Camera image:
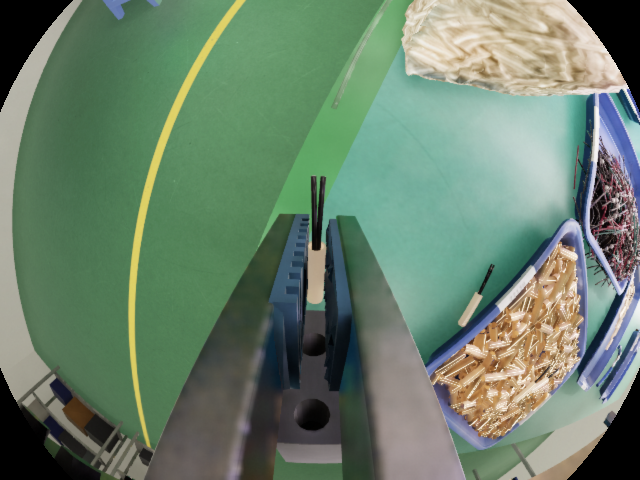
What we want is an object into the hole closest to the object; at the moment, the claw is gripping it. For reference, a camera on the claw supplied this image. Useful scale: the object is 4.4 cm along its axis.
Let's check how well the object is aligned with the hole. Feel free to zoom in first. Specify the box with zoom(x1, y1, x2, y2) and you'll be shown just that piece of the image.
zoom(210, 250, 390, 430)
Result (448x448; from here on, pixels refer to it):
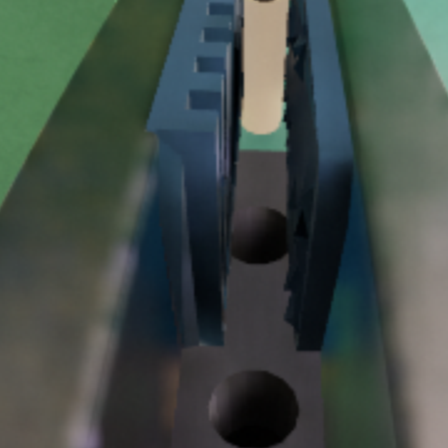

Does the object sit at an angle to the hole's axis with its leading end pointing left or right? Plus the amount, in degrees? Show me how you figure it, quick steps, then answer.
Leading end at (260, 124)
10 mm back along its center line: (262, 72)
If it were straight, that would be at (261, 68)
The difference has a component of 0.3 px right
At about 7.72 px/mm, that's 0.3 / 7.72 = 0.0 mm
Its rear end leans asin(0.0 / 10) = 0° that way
Answer: 0 degrees

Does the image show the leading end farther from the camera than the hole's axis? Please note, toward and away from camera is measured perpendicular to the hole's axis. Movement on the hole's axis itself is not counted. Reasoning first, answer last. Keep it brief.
Leading end at (260, 124), hole at (258, 234)
Gap along the axis ≈ 20.1 mm
Pushed straight in, it lands at (258, 213)
Its miss has a component of 21.2 px farther from the camera
Scale that way ≈ 4.83 px/mm
Offset = 21.2 / 4.83 = 4.4 mm
Answer: yes

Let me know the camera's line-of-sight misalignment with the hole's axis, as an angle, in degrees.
36 degrees

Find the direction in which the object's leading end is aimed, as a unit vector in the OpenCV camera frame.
[-0.03, 0.84, 0.54]
